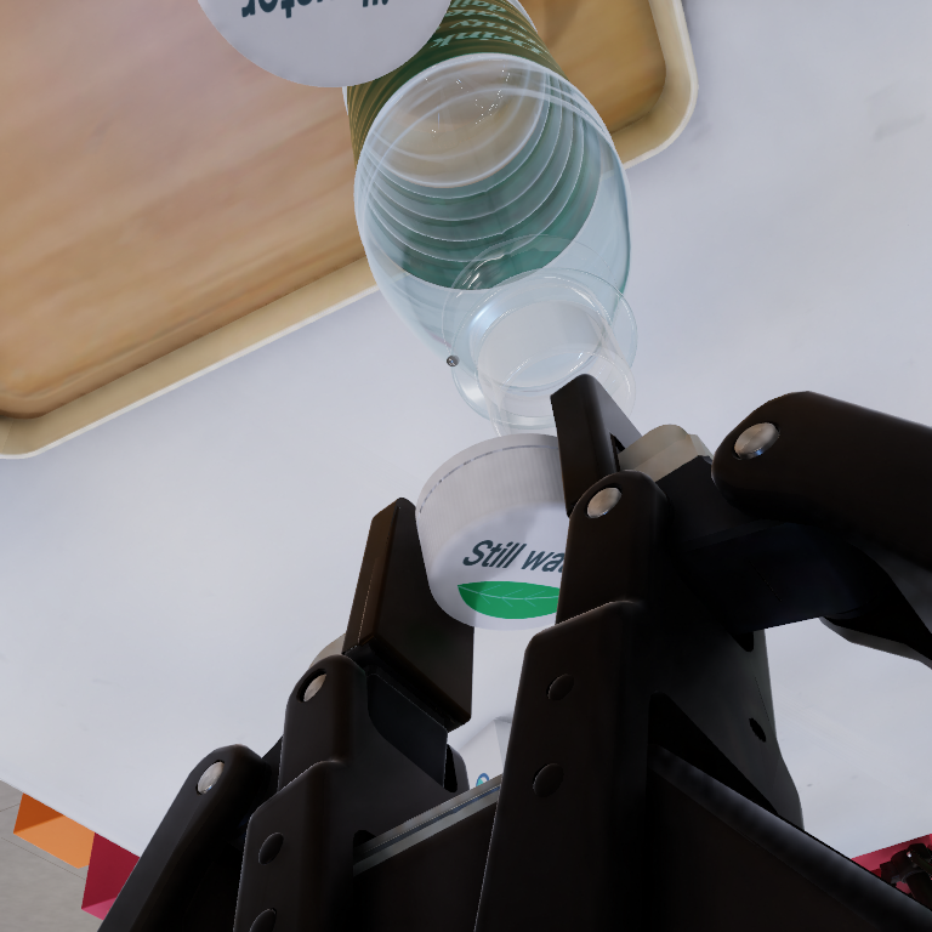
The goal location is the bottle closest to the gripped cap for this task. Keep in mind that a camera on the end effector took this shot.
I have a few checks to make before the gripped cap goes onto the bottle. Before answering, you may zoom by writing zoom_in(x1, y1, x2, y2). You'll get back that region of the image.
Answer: zoom_in(190, 190, 660, 660)
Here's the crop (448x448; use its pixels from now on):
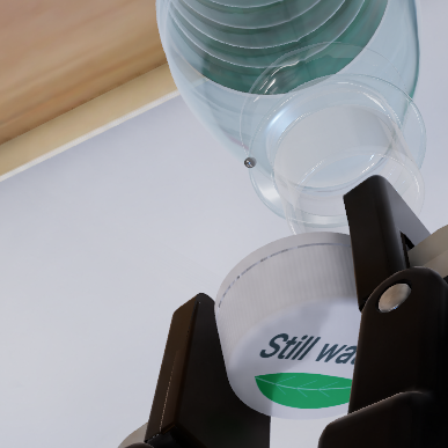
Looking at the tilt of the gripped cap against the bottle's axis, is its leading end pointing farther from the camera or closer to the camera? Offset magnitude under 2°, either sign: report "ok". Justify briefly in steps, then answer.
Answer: Leading end at [306, 298]
10 mm back along its center line: [317, 341]
If it were straight, that would be at [316, 340]
The difference has a component of 1.8 px farther from the camera
At about 3.93 px/mm, that's 1.8 / 3.93 = 0.5 mm
Its tail end leans asin(0.5 / 10) = 3° that way, so its leading end points closer to the camera
So: Closer
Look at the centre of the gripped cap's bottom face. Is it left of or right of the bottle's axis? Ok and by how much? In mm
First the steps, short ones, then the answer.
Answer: Leading end at [306, 298], bottle at [356, 207]
Gap along the axis ≈ 9.6 mm
Pushed straight on, it lands at [296, 263]
Its miss has a component of 73.7 px left
Scale that way ≈ 5.5 px/mm
Offset = 73.7 / 5.5 = 13.4 mm
So: 13.4 mm left
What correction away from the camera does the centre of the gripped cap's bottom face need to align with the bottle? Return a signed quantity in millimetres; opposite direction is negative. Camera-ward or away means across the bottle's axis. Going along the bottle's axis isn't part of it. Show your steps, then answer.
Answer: Leading end at [306, 298], bottle at [356, 207]
Gap along the axis ≈ 9.6 mm
Pushed straight on, it lands at [296, 263]
Its miss has a component of 35.3 px farther from the camera
Scale that way ≈ 4.08 px/mm
Offset = 35.3 / 4.08 = 8.7 mm
So: -8.7
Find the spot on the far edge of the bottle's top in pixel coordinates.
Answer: [370, 257]
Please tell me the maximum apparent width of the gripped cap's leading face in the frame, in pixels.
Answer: 184
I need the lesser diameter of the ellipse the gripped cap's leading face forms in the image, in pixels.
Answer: 123
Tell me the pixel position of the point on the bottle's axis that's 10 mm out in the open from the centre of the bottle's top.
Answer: [370, 243]
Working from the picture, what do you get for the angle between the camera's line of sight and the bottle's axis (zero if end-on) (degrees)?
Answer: 41
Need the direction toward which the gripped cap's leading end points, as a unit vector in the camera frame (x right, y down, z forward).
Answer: [-0.15, -0.69, 0.70]
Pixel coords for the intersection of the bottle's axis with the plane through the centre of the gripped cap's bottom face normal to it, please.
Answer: [369, 242]
